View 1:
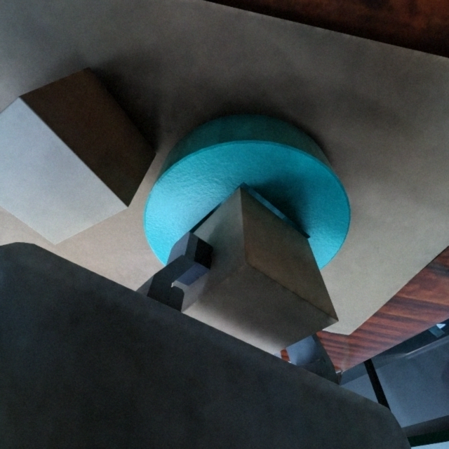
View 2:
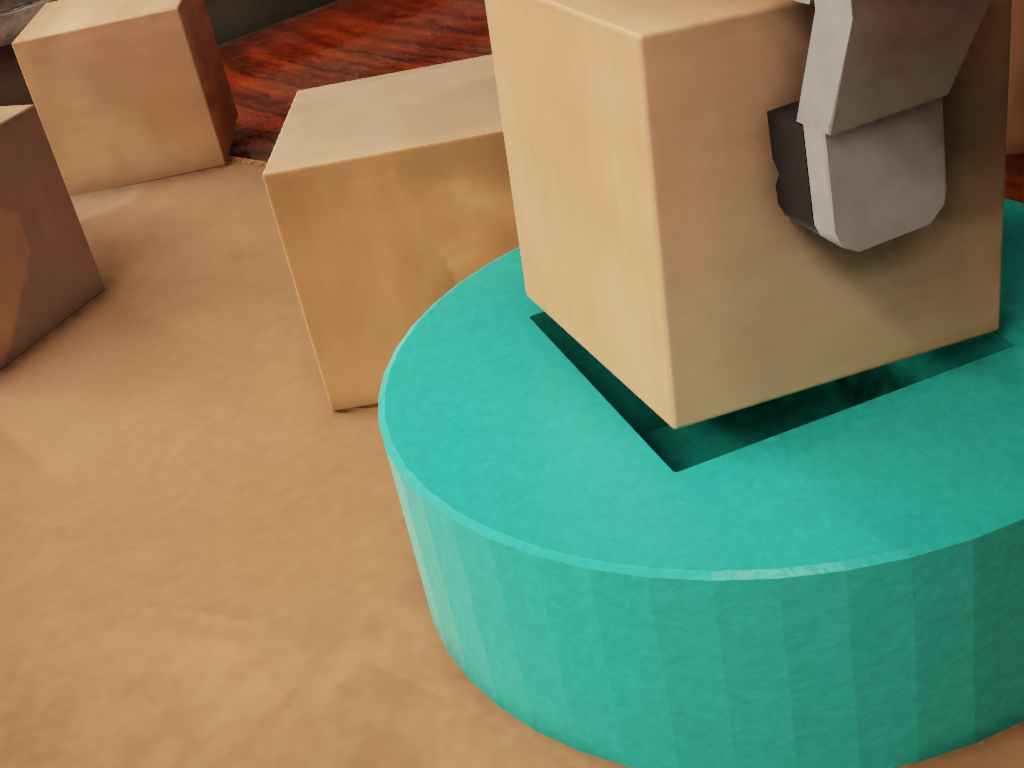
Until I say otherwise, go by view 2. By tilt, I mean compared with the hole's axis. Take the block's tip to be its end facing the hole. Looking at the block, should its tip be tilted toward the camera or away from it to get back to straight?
away

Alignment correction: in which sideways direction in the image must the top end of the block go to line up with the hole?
Left

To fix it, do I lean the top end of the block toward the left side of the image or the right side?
Left side

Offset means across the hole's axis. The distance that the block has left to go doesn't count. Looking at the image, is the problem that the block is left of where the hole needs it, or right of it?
It's left of it.
